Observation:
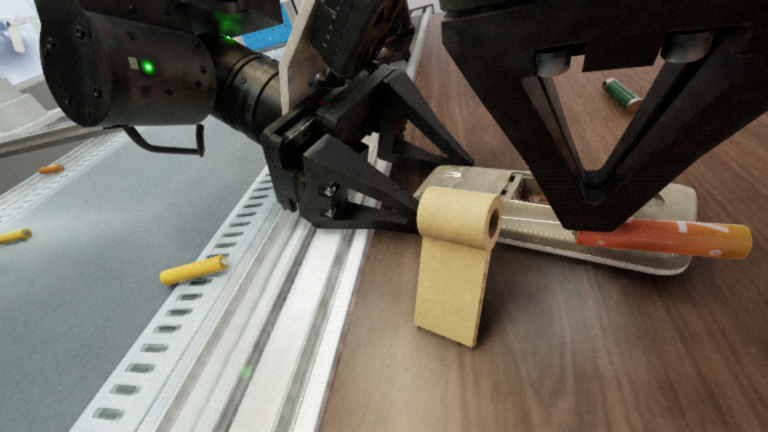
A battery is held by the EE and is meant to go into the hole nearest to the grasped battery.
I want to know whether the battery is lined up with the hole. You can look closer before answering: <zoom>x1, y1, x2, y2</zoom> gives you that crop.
<zoom>430, 110, 750, 430</zoom>
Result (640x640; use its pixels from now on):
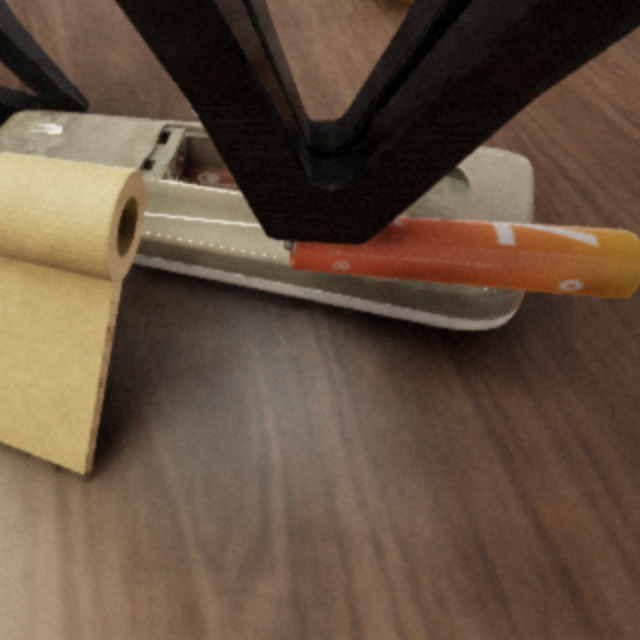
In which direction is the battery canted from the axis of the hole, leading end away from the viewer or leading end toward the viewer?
Toward
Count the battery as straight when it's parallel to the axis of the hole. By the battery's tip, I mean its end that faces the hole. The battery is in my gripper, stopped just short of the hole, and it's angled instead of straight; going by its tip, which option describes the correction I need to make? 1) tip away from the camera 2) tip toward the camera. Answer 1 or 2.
1
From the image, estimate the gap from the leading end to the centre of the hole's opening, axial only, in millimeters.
27
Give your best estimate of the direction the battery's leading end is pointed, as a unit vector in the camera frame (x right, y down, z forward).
[-0.91, -0.07, 0.40]
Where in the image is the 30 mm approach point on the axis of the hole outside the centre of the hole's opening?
(299, 258)
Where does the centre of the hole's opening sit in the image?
(127, 226)
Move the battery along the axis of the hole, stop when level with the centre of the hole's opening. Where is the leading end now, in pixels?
(126, 212)
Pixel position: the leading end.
(284, 239)
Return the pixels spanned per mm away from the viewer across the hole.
1.4
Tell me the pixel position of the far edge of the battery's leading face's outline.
(281, 239)
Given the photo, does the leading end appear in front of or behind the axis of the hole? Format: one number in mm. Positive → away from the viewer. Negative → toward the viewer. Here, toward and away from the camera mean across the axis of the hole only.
-2
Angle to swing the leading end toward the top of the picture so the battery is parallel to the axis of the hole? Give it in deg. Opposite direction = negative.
6
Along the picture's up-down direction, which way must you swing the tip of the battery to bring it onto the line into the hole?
Upward
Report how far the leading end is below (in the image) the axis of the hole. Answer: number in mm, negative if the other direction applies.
-3
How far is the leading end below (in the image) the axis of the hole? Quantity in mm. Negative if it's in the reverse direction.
-3
